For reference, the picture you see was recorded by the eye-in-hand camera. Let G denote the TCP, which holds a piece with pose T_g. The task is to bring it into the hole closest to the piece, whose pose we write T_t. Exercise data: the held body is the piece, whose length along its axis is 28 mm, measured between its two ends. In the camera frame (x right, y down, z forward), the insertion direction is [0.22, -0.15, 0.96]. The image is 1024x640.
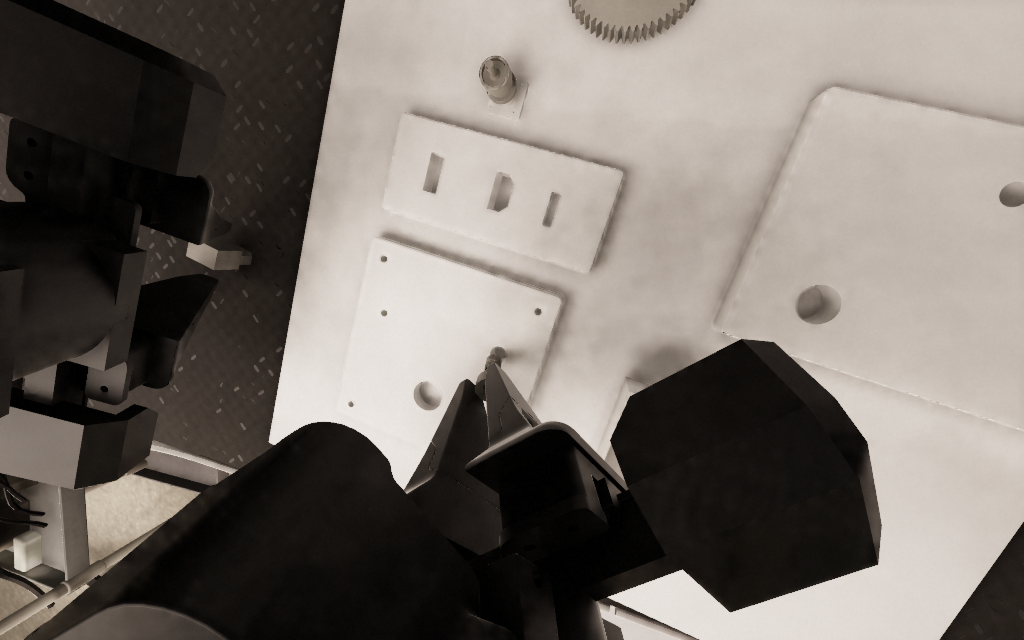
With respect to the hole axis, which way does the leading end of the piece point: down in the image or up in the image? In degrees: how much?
Hard to tell from this view: probably between 44.0° up and 0.0°. I'd look again from closer, or from another side.
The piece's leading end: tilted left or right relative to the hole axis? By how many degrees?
Can't tell exactly from this view: somewhere between 33.0° left and 11.0° right. A closer look or another angle would help.
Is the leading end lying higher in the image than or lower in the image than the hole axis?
lower
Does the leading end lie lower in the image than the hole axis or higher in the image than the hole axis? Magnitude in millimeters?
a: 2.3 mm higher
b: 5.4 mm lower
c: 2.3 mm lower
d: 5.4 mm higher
c
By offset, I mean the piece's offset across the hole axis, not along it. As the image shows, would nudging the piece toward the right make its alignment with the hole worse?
No
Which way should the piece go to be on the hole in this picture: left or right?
right
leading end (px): (494, 360)
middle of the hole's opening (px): (498, 354)
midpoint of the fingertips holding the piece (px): (482, 379)
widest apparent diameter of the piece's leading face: 15 px
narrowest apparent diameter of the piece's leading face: 13 px
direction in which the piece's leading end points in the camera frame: [0.05, -0.39, 0.92]
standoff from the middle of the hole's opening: 3.9 mm
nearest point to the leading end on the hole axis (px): (496, 356)
